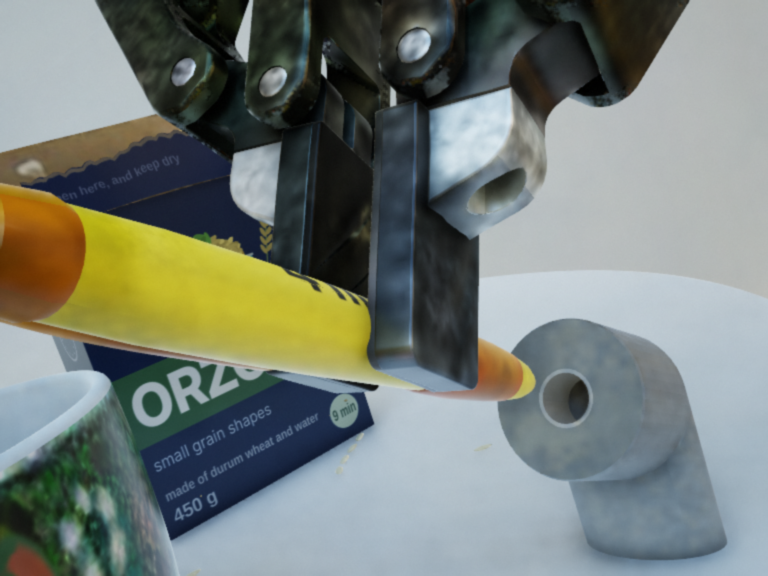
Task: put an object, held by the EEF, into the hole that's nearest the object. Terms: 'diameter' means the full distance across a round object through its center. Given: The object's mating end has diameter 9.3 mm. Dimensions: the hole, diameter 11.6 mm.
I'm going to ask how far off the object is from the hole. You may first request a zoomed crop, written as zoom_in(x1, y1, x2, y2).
zoom_in(420, 280, 630, 490)
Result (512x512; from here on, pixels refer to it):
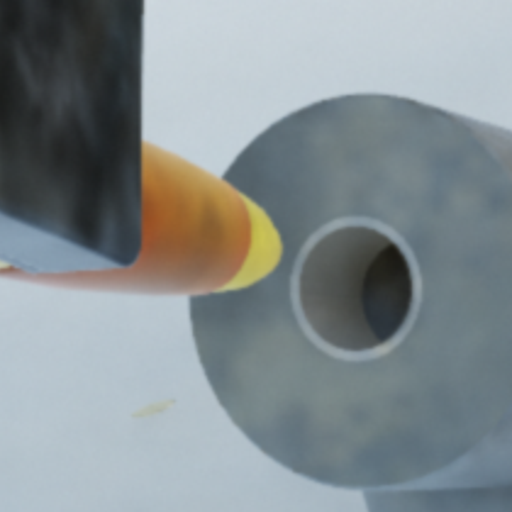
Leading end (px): (254, 248)
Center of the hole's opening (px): (354, 288)
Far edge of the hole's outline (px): (299, 279)
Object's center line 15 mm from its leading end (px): (193, 233)
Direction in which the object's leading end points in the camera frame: [0.48, 0.18, 0.86]
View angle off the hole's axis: 27°
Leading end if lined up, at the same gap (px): (257, 274)
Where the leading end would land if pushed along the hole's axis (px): (351, 263)
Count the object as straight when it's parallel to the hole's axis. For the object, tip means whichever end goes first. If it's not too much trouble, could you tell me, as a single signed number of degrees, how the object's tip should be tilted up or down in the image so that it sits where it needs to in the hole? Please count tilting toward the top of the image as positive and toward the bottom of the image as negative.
+2°
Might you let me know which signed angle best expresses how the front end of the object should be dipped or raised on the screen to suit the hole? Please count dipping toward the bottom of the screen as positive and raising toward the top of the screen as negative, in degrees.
-2°
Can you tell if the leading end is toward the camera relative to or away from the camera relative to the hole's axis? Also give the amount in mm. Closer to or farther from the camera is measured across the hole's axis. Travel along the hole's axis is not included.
0.6 mm away
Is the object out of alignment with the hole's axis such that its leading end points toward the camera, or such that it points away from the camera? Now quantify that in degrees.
11° away
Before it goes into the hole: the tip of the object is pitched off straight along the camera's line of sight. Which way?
Away from the lens
